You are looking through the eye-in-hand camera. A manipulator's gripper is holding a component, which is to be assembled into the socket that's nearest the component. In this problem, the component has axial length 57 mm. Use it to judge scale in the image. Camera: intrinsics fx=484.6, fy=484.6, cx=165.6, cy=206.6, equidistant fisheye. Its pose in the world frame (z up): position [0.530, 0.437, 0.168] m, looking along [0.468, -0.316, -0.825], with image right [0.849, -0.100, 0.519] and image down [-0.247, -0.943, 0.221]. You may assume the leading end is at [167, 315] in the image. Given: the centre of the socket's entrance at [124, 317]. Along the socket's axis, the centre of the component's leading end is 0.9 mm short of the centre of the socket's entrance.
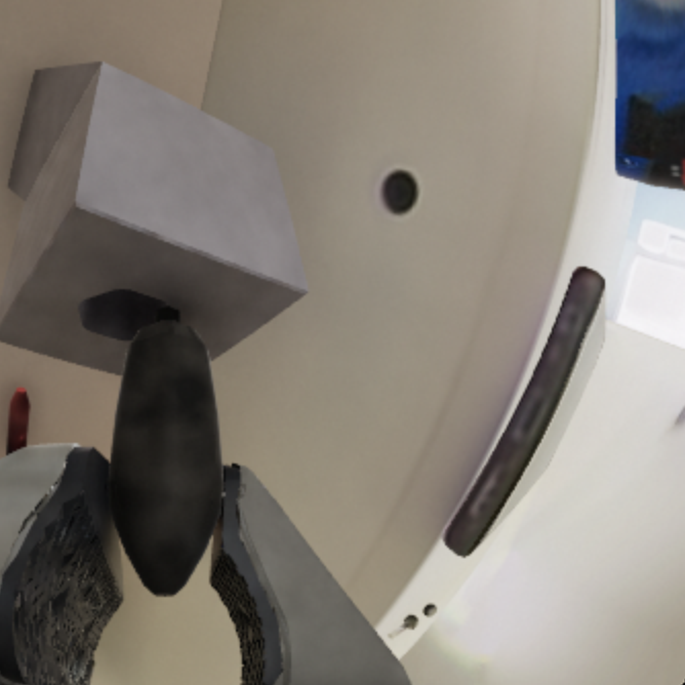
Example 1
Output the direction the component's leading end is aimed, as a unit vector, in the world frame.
[0.53, 0.28, -0.80]

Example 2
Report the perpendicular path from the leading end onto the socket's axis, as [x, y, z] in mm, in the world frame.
[-7.6, -1.2, -5.8]

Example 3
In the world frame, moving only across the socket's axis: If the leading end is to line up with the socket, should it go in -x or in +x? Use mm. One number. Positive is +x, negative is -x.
-7.6

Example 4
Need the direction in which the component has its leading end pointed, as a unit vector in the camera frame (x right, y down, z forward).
[0.01, -0.57, 0.82]

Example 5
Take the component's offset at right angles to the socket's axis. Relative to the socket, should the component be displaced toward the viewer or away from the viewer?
Away from the viewer

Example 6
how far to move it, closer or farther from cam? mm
farther, 2.7 mm

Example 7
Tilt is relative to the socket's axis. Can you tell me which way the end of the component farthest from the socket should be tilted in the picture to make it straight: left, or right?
Right

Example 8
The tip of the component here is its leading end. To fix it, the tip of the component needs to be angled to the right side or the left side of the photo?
It needs to be angled to the left side.

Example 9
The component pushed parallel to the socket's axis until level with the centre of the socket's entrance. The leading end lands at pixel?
[167, 311]

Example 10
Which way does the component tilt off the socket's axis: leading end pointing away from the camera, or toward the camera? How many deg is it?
10 degrees away

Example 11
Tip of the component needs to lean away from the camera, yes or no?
No
